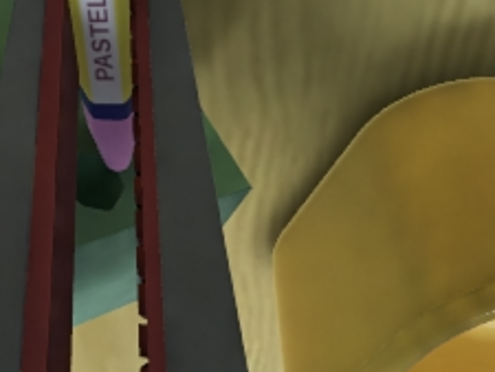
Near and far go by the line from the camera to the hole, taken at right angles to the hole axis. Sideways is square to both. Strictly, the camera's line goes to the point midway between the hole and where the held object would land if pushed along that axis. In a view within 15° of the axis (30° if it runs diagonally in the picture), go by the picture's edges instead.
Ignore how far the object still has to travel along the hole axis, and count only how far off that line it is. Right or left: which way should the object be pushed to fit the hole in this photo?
It should be pushed to the left.

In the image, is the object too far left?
No

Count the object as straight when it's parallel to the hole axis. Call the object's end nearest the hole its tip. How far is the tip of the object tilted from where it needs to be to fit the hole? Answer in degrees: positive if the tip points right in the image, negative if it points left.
+20°

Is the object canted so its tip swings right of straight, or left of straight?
Right

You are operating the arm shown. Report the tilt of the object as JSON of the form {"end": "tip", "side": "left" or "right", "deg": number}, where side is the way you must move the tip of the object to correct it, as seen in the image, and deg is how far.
{"end": "tip", "side": "left", "deg": 20}

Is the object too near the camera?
No

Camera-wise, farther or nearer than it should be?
Farther
